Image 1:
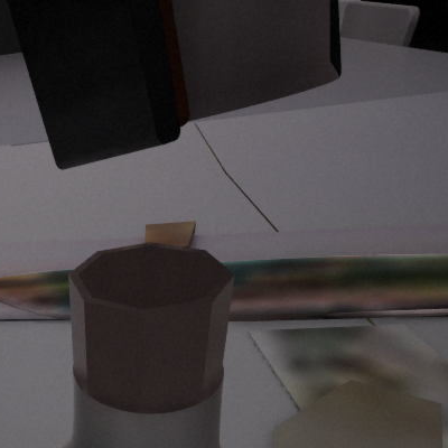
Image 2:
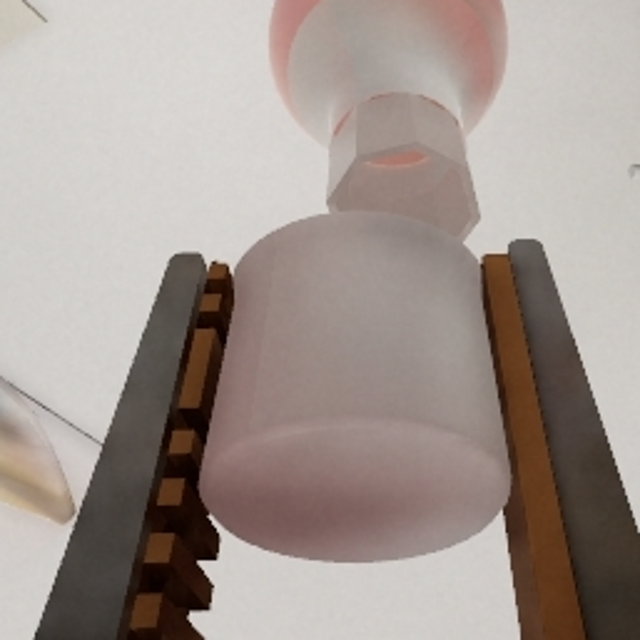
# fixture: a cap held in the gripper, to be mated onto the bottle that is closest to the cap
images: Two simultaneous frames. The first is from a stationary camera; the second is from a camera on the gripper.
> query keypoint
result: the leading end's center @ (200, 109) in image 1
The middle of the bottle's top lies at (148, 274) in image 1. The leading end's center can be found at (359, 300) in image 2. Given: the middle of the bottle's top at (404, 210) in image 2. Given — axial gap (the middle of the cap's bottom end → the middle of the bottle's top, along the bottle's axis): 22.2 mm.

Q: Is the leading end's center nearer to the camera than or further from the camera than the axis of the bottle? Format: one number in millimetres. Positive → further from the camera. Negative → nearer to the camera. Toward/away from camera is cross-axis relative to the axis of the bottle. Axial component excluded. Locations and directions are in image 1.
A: 4.4
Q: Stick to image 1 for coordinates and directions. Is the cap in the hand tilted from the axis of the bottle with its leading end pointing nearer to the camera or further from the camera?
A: nearer
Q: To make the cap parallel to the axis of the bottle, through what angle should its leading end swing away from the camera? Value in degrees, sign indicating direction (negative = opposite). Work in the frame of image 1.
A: 8
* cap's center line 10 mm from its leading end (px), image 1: (192, 24)
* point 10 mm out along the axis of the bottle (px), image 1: (150, 210)
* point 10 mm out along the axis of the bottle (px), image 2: (408, 250)
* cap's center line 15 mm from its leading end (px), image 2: (357, 425)
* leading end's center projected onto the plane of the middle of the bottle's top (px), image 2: (359, 199)
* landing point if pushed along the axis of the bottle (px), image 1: (188, 262)
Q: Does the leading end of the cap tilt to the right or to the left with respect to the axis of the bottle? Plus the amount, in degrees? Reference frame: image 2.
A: 1° right
